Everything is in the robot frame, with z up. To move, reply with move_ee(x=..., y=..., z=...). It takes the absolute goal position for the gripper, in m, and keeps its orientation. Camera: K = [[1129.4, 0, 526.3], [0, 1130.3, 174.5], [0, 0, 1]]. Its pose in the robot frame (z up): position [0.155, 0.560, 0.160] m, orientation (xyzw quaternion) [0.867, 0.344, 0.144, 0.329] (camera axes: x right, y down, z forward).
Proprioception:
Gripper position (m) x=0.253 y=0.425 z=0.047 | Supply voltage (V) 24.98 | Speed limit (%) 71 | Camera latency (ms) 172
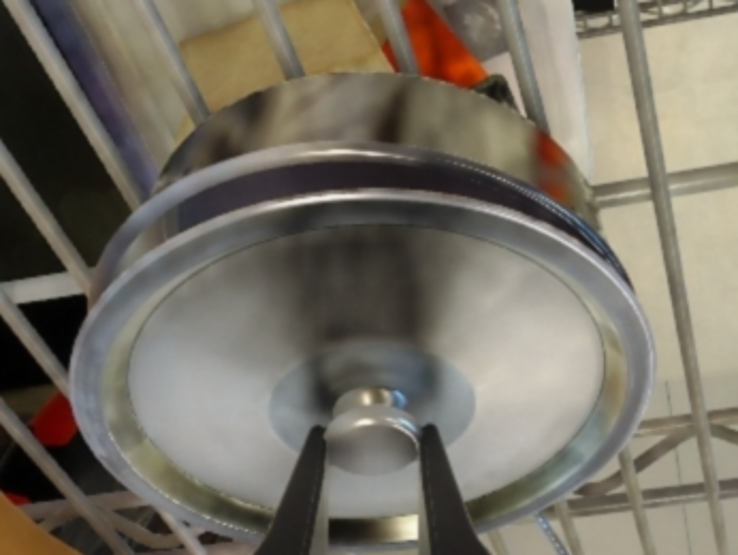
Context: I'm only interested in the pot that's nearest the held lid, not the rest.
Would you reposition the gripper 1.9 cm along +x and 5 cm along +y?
move_ee(x=0.272, y=0.475, z=0.047)
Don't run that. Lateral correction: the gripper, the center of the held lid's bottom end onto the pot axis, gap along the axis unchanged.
move_ee(x=0.252, y=0.424, z=0.047)
